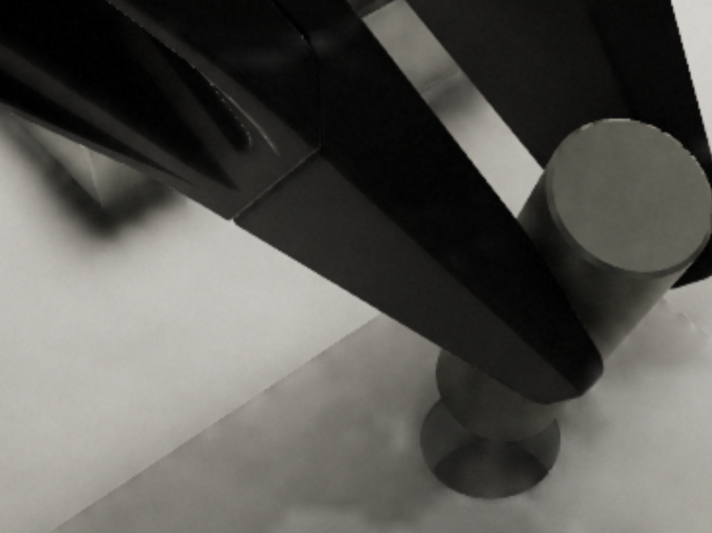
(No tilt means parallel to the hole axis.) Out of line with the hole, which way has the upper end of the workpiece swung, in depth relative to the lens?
Toward the lens
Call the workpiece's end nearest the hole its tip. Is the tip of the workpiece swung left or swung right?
It's swung left.
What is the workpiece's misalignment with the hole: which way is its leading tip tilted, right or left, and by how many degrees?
Left, 14 degrees
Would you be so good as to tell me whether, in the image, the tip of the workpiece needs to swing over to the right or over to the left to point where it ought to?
It needs to swing 14° over to the right.
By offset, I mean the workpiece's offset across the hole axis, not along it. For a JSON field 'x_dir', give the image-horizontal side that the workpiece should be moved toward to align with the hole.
left
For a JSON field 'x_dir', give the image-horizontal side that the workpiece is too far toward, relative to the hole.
right
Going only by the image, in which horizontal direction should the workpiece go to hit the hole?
Leftward
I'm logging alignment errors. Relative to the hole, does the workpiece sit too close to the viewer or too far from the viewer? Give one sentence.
It sits too far from the viewer.
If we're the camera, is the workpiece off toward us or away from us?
away from us
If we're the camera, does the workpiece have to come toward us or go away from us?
toward us
